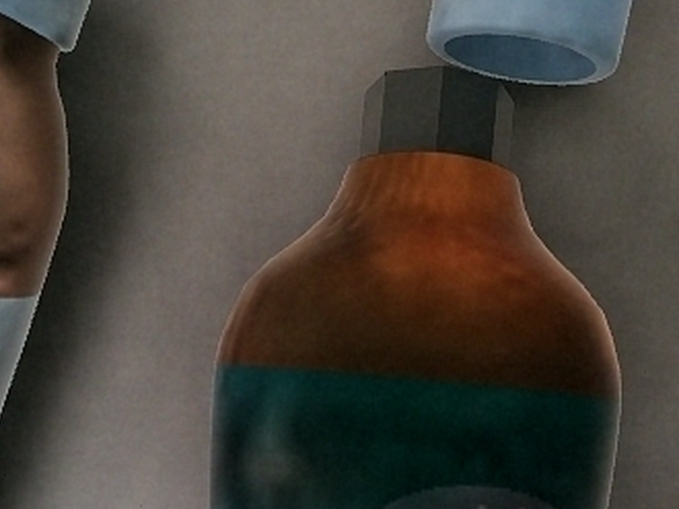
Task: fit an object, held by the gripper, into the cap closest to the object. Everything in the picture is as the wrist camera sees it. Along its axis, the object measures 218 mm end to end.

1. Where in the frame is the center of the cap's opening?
x=518, y=59
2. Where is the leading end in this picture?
x=439, y=96
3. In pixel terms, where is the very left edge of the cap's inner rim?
x=443, y=46
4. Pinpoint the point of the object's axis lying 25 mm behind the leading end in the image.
x=426, y=247
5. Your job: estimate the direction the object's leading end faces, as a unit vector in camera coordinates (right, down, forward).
[0.09, -1.00, 0.04]
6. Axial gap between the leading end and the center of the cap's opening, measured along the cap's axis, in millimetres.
6.4 mm
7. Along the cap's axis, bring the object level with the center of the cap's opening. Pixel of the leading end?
x=447, y=56
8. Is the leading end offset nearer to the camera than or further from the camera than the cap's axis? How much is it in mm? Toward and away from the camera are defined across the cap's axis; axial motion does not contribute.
5.6 mm further
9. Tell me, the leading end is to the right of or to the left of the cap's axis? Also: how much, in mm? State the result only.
11.3 mm left
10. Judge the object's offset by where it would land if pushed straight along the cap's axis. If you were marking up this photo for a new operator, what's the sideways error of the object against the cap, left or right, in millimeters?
Left, 11.3 mm
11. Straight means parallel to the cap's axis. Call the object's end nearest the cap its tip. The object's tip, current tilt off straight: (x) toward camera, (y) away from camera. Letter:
y
